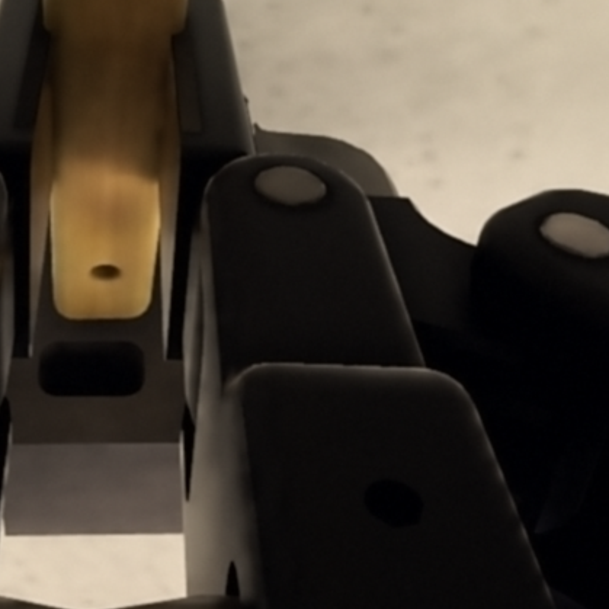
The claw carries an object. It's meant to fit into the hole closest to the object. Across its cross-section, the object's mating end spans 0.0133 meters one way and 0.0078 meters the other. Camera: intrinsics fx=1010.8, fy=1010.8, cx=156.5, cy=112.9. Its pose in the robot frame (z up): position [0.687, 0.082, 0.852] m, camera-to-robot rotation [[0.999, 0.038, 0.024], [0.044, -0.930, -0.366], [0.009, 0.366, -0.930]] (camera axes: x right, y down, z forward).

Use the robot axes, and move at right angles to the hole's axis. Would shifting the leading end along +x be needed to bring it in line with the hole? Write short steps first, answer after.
Move right ≈ -1.3 mm, along [1.00, 0.01, -0.04]
Move to the far side ≈ -7.0 mm, along [-0.04, 0.33, -0.94]
x: -1.3 × 1.0 + -7.0 × -0.04 = -1.0 mm
So: No
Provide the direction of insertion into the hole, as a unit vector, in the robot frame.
[0.00, -0.94, -0.33]
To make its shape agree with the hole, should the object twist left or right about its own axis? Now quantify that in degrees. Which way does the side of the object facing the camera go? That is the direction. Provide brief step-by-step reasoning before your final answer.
Across its leading end, its midline runs from (57, 301) to (145, 299)
Matched to the hole, that would run from (57, 300) to (145, 300)
So it's rolled about 2° right
So: 2 deg left
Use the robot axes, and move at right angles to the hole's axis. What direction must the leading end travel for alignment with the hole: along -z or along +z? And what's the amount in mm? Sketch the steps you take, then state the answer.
Move right ≈ -1.3 mm, along [1.00, 0.01, -0.04]
Move to the far side ≈ -7.0 mm, along [-0.04, 0.33, -0.94]
z: -1.3 × -0.04 + -7.0 × -0.94 = 6.6 mm
So: 6.6 mm +z
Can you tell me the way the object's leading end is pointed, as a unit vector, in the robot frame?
[-0.02, -0.89, -0.45]
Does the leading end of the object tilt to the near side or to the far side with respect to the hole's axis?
Far side
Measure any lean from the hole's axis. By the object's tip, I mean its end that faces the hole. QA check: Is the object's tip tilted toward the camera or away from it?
The tip is tilted 7° away from the camera.
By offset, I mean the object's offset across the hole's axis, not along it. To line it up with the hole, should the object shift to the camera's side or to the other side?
the camera's side
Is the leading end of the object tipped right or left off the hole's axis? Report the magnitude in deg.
1 deg left
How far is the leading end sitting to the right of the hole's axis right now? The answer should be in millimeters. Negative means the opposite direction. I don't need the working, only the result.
1.3
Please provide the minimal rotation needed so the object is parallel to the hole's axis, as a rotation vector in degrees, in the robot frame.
[-7, 0, 1]
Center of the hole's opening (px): (91, 368)
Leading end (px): (101, 300)
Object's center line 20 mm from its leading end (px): (105, 215)
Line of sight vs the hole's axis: 35 deg
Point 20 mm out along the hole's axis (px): (92, 272)
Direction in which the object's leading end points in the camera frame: [-0.06, 0.66, 0.75]
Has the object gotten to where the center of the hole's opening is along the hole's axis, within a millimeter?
No
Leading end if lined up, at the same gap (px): (91, 342)
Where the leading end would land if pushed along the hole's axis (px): (101, 326)
